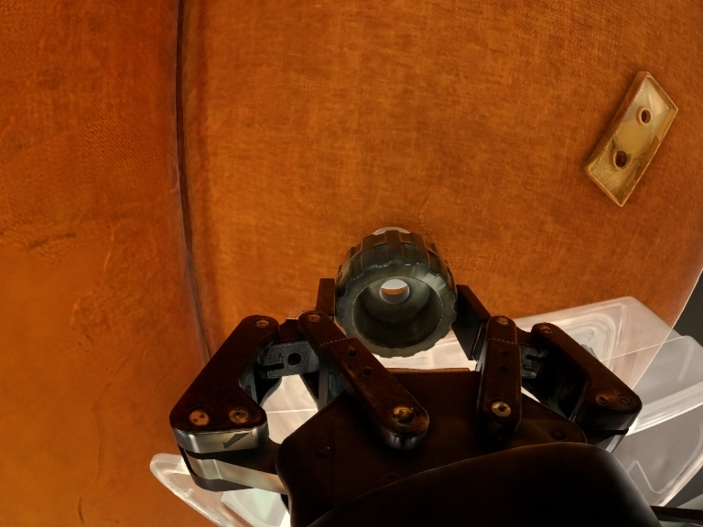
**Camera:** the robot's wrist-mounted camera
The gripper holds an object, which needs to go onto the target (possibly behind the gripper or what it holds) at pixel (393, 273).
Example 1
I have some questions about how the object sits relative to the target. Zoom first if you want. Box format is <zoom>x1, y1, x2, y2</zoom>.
<zoom>280, 190, 460, 370</zoom>
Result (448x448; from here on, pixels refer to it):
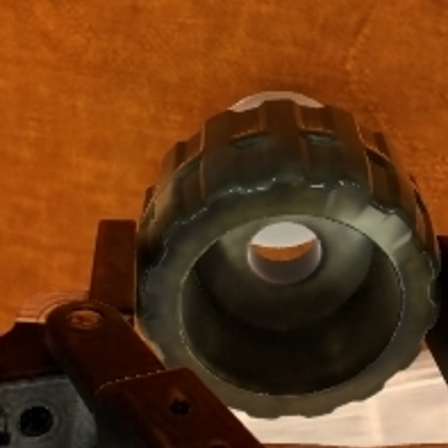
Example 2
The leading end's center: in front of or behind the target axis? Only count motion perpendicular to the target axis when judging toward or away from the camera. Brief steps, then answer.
Leading end at [282, 229], target at [280, 208]
Gap along the axis ≈ 4.7 mm
Pushed straight on, it lands at [281, 217]
Its miss has a component of 9.1 px away from the viewer
Scale that way ≈ 3.96 px/mm
Offset = 9.1 / 3.96 = 2.3 mm
Answer: behind
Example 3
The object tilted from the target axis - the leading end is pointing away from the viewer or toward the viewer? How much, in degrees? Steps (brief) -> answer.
If it were straight, the object would be seen about 32° from end-on
It's seen about 32° from end-on
Its tail end leans 32 - 32 = 0°
Answer: 0°
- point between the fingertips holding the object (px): [276, 265]
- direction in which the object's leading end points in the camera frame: [0.05, -0.47, 0.88]
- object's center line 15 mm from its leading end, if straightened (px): [284, 268]
